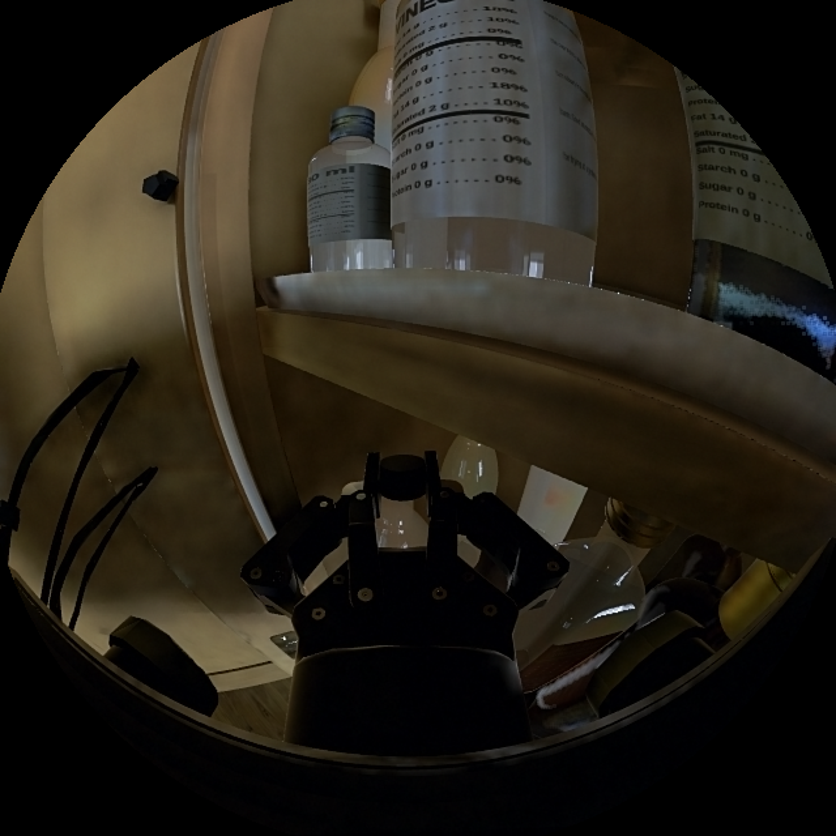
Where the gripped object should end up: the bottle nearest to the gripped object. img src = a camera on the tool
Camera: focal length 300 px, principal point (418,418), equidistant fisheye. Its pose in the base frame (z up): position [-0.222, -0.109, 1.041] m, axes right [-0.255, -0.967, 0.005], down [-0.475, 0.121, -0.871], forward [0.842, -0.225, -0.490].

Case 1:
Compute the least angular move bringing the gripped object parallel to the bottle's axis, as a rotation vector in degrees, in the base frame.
[-3, -16, 0]
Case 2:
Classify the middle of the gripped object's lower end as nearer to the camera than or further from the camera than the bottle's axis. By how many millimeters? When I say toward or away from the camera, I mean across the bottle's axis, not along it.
further, 0.1 mm
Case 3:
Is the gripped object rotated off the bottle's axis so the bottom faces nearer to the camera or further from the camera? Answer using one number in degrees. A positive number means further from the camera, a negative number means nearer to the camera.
-16
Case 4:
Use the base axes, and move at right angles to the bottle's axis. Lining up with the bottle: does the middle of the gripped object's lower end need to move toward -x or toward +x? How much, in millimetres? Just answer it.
+x, 1.0 mm
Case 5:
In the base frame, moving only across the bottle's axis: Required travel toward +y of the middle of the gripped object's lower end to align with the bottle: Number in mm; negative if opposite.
6.2
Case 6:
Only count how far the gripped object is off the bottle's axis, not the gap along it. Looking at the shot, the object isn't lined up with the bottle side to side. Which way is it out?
Right
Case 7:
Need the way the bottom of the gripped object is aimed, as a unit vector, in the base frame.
[-0.28, 0.05, -0.96]
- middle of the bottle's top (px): (393,496)
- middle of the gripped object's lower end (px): (403,490)
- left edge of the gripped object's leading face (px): (379,490)
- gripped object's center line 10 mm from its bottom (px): (402,475)
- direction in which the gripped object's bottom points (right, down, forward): [0.02, 0.97, 0.23]
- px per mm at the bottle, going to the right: 1.6
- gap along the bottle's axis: 5.0 mm
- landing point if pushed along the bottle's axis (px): (403,495)
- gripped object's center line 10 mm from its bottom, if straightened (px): (402,478)
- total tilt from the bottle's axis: 16°
